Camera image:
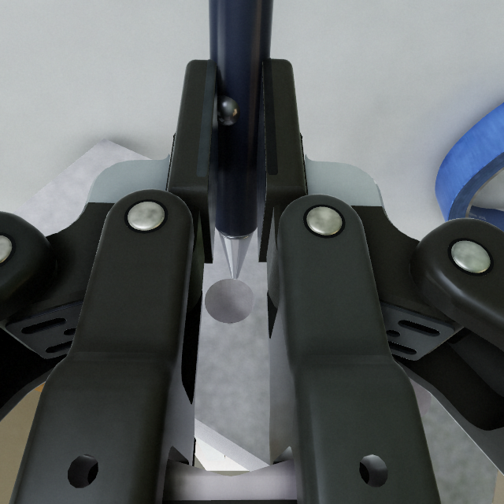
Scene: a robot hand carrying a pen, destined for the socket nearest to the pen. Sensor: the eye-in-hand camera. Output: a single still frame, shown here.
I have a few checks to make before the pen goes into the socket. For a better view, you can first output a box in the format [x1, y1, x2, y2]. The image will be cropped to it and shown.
[130, 150, 360, 380]
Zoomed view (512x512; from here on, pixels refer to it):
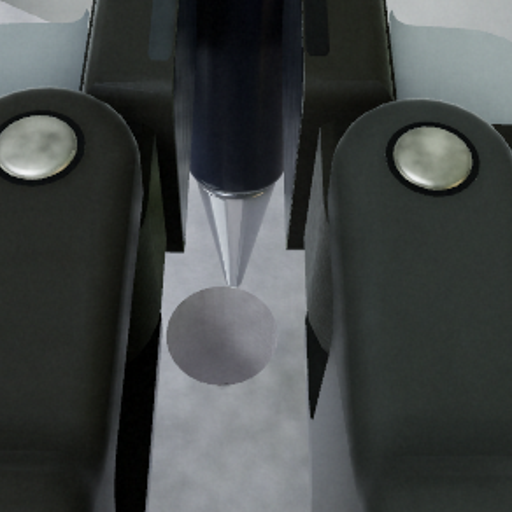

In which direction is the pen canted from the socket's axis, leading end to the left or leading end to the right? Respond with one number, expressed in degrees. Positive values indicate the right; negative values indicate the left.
-1

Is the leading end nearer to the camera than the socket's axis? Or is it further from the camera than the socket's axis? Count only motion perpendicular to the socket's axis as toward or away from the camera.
Nearer

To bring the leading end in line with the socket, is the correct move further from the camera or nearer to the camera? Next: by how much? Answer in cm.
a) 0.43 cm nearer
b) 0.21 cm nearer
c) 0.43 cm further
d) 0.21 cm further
c

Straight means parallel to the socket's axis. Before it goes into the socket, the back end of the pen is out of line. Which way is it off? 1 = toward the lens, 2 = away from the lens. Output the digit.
2

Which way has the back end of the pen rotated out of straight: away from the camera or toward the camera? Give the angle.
Away from the camera, 16°

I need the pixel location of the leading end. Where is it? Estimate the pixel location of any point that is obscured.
[233, 284]

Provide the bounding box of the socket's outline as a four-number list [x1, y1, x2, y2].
[166, 286, 277, 385]

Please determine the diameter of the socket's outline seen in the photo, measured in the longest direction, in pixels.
112

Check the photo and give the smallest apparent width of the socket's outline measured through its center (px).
99

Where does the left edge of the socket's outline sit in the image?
[165, 335]

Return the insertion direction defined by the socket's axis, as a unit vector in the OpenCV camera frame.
[-0.04, 0.57, 0.82]

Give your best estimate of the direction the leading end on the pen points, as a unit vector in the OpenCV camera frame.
[-0.04, 0.77, 0.63]

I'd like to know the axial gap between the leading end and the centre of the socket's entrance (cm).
2.30

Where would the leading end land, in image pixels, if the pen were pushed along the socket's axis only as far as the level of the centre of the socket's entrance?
[234, 357]

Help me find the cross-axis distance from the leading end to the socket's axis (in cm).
0.46
